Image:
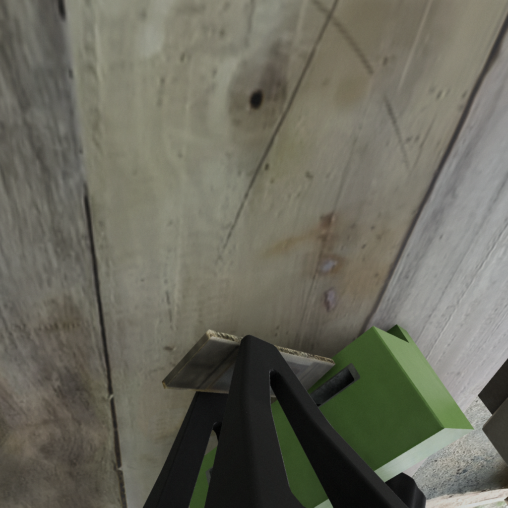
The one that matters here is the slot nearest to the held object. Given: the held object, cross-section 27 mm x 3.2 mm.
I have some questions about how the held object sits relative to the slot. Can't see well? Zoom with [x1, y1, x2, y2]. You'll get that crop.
[170, 228, 450, 508]
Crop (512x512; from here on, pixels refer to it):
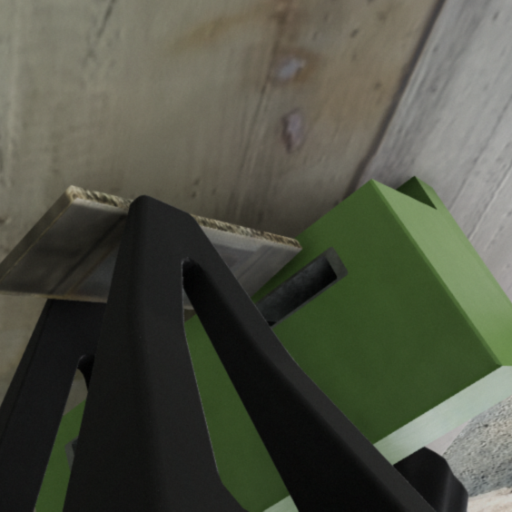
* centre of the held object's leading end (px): (265, 276)
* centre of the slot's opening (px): (287, 298)
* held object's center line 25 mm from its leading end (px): (210, 268)
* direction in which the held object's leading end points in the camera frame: [0.64, 0.32, 0.70]
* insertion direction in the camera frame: [0.65, 0.34, 0.68]
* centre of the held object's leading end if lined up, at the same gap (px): (278, 297)
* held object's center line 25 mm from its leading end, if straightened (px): (209, 265)
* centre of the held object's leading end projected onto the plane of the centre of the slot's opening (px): (273, 278)

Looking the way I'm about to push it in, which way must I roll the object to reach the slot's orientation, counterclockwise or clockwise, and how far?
Clockwise, 5°.

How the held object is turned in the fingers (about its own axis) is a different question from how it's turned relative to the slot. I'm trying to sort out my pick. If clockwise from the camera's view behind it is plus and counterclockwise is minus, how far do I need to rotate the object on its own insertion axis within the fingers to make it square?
9°

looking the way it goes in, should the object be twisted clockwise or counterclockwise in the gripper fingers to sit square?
clockwise

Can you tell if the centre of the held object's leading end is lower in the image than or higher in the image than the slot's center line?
higher

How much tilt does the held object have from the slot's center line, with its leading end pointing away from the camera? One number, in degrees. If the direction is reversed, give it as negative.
1

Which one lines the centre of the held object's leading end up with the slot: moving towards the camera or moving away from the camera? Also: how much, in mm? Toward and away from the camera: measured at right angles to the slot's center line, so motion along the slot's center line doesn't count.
4.7 mm towards

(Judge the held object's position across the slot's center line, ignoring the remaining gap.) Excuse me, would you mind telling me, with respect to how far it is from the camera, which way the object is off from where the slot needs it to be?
Too far from the camera
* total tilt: 2°
